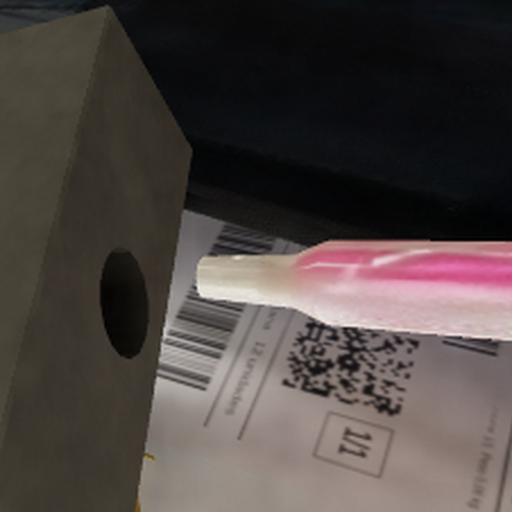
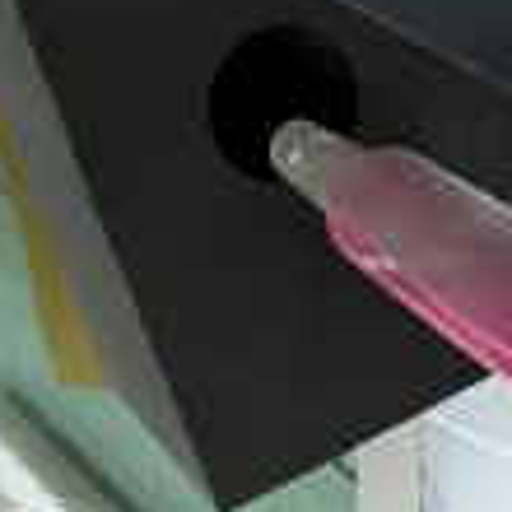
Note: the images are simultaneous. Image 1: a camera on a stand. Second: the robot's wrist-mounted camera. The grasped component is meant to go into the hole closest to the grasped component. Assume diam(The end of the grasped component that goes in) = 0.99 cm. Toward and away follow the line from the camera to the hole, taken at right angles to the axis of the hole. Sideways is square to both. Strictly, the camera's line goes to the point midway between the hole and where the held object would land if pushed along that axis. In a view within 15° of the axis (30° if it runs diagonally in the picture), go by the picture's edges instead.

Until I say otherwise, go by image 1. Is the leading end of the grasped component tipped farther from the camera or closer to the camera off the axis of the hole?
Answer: farther

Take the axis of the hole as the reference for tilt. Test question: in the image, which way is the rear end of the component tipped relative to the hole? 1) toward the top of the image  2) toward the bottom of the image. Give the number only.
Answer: 2

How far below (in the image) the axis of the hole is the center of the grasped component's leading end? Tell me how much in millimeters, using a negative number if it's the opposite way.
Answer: -2.6

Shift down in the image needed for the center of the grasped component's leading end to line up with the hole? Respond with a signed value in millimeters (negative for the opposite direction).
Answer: 2.6

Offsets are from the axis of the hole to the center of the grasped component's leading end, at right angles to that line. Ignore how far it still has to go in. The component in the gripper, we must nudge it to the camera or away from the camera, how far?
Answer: Away from the camera, 3.2 mm.

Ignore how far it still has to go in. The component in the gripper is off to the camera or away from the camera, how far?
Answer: To the camera, 3.2 mm.
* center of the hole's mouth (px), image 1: (125, 302)
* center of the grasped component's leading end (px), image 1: (204, 277)
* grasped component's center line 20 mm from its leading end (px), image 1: (372, 284)
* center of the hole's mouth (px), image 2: (284, 104)
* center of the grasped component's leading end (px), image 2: (296, 147)
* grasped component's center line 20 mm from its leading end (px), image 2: (411, 226)
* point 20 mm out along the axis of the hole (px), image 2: (373, 149)
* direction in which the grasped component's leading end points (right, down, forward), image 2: [-0.42, -0.27, 0.87]
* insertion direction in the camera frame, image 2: [-0.35, -0.18, 0.92]
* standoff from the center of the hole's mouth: 12.7 mm
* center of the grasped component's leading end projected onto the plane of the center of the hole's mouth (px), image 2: (245, 119)
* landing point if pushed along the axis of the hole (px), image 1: (113, 284)
